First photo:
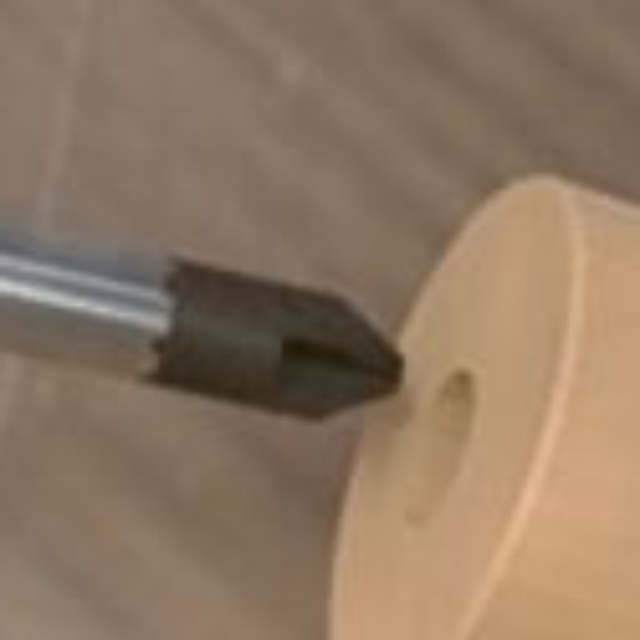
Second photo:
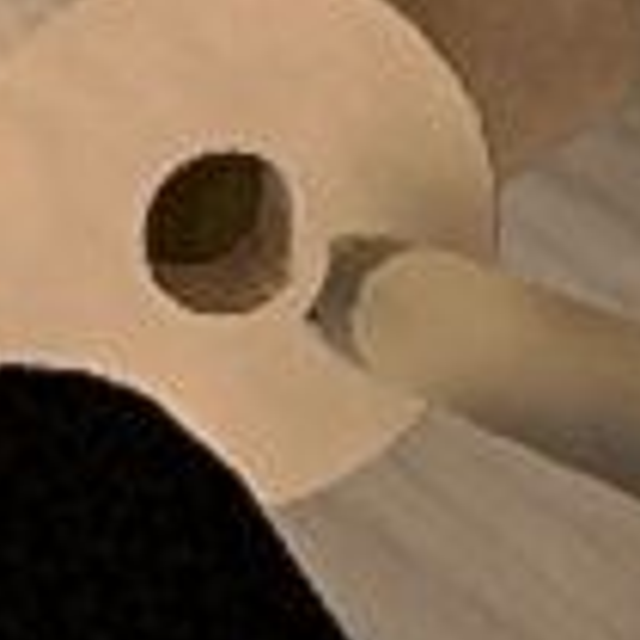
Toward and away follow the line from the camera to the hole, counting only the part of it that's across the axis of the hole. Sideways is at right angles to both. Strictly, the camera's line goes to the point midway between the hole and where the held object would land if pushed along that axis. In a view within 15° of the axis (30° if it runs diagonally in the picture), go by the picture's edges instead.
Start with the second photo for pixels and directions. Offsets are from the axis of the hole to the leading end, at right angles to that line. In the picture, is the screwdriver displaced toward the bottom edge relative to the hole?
Yes
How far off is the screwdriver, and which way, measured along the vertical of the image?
2.7 mm toward the bottom
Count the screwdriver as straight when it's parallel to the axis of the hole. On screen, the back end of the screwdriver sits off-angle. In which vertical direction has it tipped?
Up
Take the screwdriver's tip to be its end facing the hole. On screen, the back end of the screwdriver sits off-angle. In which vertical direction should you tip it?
Down
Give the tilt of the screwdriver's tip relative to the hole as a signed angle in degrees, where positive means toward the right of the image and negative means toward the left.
-5.2°
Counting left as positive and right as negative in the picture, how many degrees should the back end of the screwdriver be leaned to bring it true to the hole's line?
5.2°
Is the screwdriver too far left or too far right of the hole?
right
